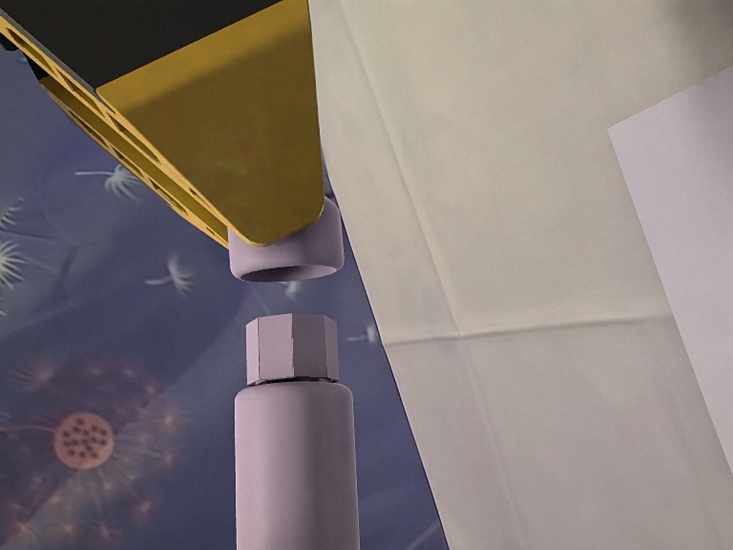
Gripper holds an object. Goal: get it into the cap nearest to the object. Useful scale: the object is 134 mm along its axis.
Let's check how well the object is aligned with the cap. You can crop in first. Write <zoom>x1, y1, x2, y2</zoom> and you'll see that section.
<zoom>140, 170, 520, 550</zoom>
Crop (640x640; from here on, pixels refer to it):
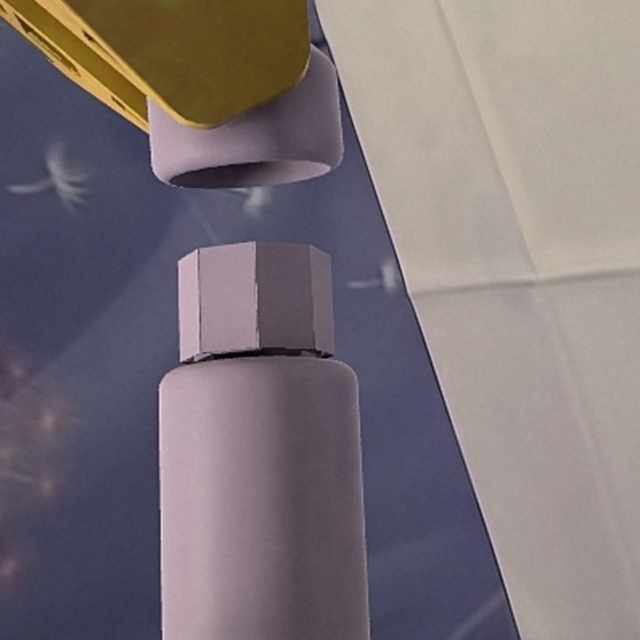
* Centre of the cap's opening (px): (250, 174)
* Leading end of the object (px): (254, 258)
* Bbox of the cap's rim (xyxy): [168, 160, 330, 188]
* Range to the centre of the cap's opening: 16.8 cm
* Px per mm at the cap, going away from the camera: 1.4
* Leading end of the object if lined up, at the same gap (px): (257, 258)
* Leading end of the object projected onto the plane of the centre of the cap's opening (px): (247, 174)
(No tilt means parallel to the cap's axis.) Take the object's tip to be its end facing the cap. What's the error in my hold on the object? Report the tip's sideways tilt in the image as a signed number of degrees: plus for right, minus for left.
3°
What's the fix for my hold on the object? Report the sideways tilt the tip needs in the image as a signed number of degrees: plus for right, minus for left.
-3°
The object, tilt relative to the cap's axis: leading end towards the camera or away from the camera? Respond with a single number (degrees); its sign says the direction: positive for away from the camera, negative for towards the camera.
7
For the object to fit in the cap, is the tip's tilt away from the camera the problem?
Yes
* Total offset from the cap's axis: 1 mm
